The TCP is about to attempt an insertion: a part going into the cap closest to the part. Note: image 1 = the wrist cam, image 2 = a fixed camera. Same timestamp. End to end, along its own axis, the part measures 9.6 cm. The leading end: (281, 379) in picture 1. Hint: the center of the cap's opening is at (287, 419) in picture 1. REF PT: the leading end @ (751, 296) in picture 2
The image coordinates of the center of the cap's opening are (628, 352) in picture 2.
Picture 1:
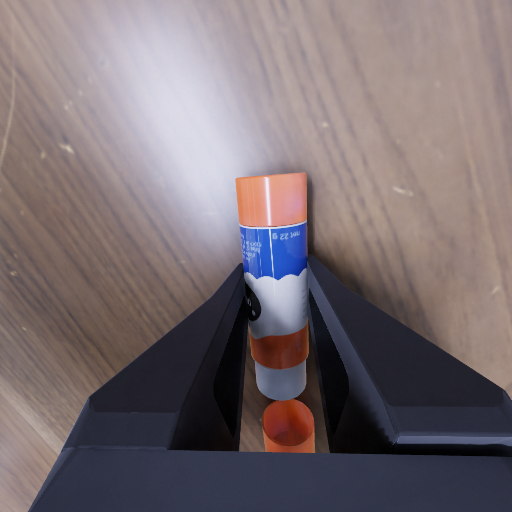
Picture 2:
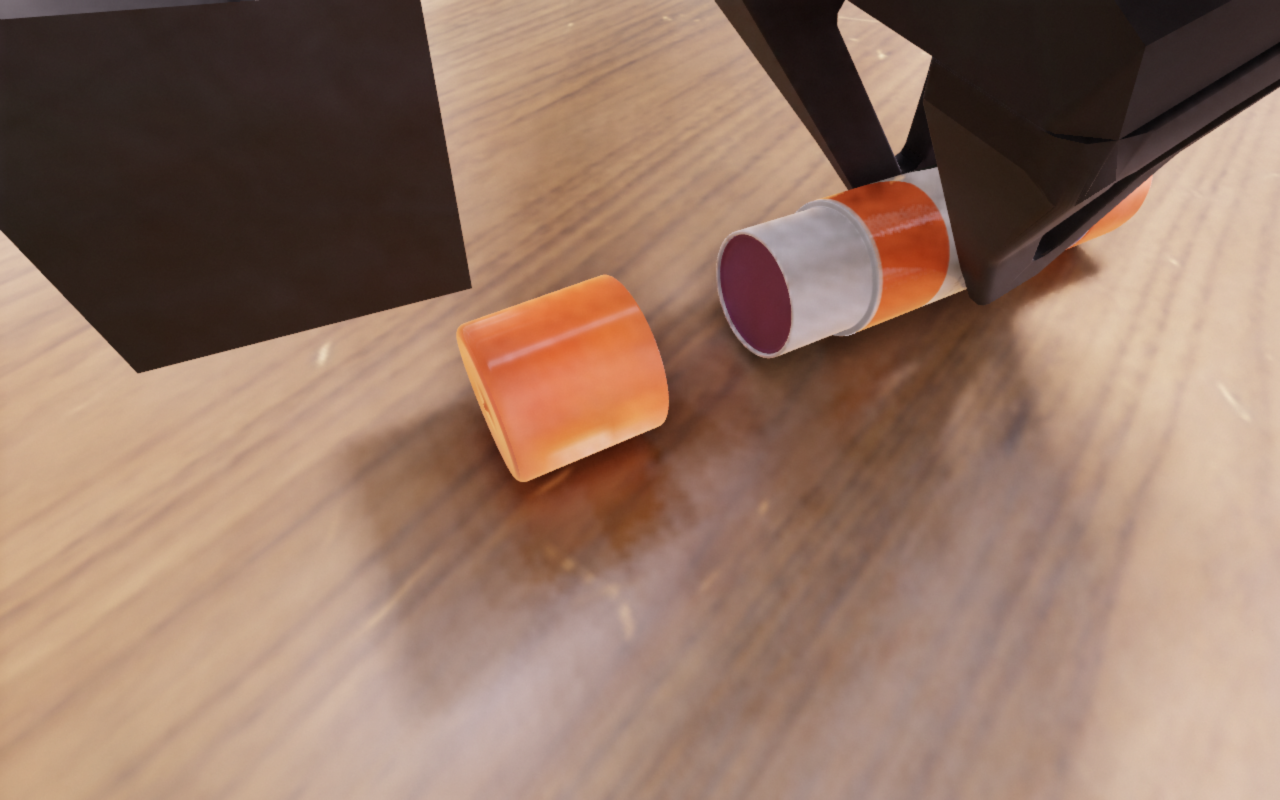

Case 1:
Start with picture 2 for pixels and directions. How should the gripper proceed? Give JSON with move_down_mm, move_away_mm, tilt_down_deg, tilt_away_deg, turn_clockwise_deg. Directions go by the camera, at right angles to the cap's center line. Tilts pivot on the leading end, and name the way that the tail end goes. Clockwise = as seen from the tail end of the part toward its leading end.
{"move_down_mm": 1.5, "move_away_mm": -0.7, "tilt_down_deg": -1, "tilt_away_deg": 0, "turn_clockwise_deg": 0}
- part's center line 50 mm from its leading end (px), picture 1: (276, 286)
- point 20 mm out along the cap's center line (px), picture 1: (285, 390)
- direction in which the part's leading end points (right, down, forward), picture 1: [0.07, 0.95, 0.30]
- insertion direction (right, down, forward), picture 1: [0.10, 0.95, 0.31]
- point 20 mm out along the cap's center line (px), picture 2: (726, 315)
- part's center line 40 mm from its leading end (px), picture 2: (911, 241)
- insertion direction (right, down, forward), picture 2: [-0.88, 0.36, -0.31]
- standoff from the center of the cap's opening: 26.7 mm
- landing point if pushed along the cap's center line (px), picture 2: (624, 344)
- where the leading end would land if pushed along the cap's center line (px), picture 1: (284, 420)
